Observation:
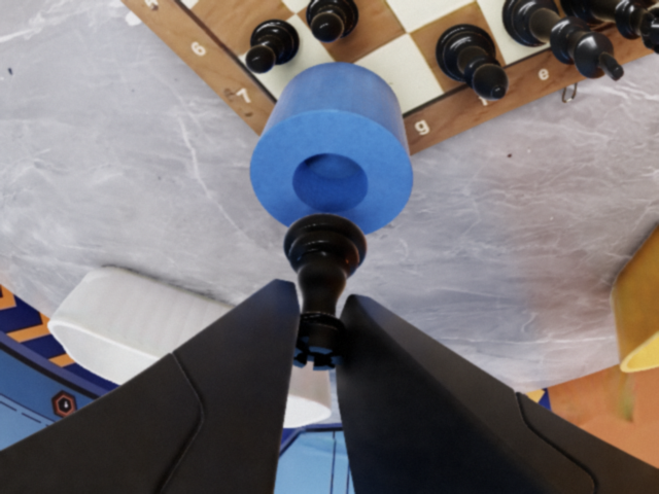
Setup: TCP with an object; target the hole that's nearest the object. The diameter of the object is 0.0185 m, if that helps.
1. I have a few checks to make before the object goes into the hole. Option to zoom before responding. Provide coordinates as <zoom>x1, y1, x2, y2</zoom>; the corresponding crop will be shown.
<zoom>190, 20, 530, 360</zoom>
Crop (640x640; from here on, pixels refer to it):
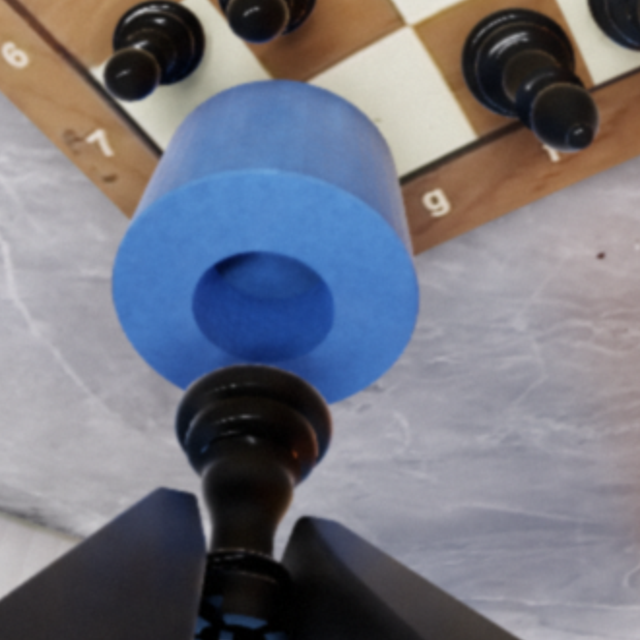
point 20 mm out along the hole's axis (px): (250, 409)
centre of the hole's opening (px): (262, 310)

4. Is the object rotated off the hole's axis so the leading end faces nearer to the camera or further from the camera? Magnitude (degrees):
further, 3°

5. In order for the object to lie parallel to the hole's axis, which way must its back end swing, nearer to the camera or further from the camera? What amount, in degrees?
further, 3°
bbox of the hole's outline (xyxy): [191, 251, 334, 362]
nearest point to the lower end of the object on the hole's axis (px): (247, 435)
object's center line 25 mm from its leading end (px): (235, 607)
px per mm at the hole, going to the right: 6.7
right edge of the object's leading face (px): (331, 426)
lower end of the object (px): (254, 418)

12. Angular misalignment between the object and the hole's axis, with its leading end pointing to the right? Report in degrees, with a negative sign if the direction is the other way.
-1
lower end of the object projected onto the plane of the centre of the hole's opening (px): (269, 293)
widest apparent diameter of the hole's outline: 143 px
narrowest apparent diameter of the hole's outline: 110 px
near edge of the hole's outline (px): (270, 251)

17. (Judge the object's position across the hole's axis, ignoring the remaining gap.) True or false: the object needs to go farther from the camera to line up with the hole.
True
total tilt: 3°
